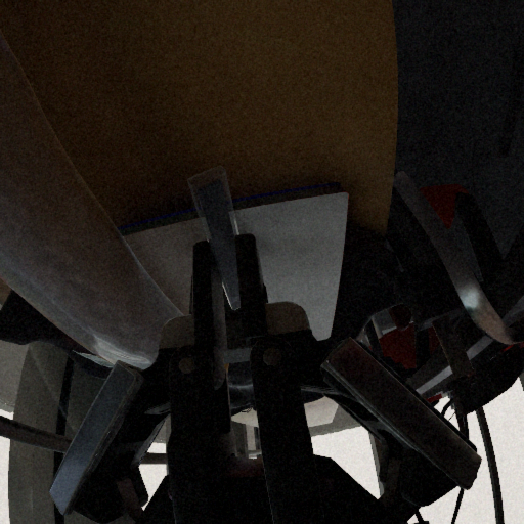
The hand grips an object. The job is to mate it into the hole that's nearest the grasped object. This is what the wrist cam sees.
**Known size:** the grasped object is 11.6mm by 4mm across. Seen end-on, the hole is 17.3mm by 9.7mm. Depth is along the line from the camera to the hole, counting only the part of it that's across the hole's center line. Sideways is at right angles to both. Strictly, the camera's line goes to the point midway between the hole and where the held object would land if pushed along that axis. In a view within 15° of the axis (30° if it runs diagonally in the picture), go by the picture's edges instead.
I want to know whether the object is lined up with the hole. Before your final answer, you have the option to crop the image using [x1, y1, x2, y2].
[210, 230, 320, 340]
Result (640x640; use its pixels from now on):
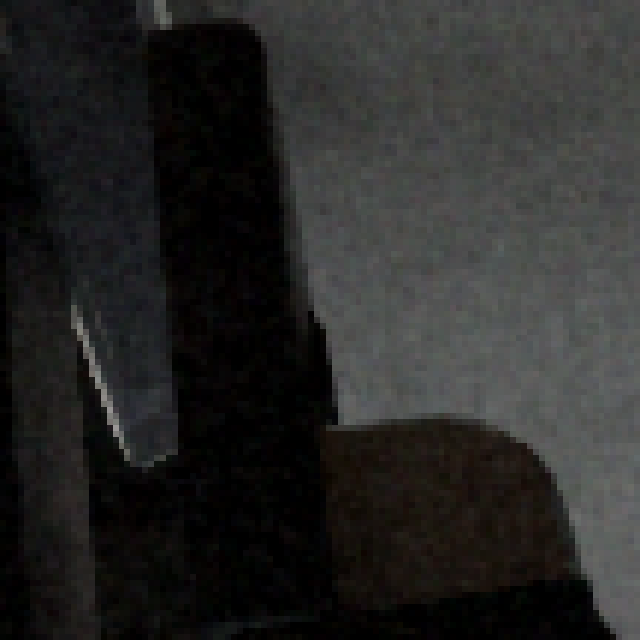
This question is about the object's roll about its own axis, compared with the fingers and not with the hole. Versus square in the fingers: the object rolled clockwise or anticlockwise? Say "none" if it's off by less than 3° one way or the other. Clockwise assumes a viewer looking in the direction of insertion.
Anticlockwise
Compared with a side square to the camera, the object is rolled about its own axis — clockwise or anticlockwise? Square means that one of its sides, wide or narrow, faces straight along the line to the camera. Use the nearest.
Anticlockwise
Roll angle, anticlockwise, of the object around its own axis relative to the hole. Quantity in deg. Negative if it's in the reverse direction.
27
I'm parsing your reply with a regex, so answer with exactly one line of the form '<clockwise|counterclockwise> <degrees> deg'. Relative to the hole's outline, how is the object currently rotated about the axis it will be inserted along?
counterclockwise 27 deg
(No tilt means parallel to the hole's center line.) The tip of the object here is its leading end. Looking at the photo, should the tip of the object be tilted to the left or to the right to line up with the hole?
To the right.
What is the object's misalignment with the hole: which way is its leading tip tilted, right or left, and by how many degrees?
Left, 5 degrees
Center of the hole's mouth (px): [133, 473]
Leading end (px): [188, 424]
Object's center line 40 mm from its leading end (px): [86, 72]
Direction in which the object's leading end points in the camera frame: [0.10, 0.67, 0.74]
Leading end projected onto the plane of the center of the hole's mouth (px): [205, 461]
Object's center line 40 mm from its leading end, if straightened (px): [35, 95]
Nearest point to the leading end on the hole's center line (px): [112, 436]
